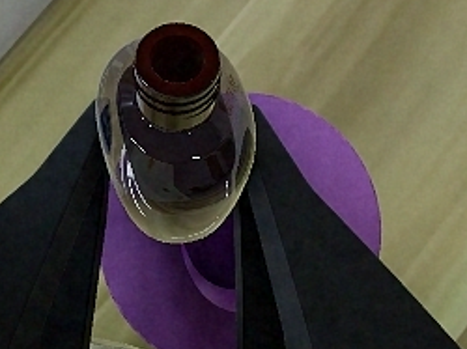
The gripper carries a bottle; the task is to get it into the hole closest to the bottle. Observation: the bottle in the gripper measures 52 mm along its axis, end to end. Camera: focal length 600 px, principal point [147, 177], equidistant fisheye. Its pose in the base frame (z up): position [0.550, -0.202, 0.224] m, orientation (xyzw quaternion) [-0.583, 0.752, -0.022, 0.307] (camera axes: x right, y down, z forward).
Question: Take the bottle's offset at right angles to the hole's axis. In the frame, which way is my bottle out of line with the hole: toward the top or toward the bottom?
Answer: top
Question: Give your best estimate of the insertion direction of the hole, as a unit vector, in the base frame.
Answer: [0.47, 0.27, -0.84]
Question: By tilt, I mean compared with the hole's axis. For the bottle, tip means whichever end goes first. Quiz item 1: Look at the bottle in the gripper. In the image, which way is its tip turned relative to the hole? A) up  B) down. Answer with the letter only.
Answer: B
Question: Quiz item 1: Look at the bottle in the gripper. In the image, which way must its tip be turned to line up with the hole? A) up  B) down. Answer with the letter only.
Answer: A
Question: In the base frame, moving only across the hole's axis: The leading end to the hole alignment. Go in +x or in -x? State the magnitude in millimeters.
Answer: -x, 15 mm
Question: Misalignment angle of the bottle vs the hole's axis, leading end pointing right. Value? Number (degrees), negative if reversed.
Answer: -2
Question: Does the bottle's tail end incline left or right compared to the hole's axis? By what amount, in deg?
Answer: right, 2°
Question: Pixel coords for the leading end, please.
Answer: [172, 174]
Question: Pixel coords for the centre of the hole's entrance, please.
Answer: [243, 237]
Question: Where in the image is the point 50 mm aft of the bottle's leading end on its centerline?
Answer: [177, 65]
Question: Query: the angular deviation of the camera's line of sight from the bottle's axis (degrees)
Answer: 18°
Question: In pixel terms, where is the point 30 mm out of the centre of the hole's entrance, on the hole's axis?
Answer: [258, 252]
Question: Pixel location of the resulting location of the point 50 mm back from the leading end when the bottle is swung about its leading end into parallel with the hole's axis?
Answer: [165, 170]
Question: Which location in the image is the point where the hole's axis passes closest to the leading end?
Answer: [246, 240]
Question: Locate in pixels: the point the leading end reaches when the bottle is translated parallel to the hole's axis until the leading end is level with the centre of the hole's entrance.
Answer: [173, 174]
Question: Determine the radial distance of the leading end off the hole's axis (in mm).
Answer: 22 mm
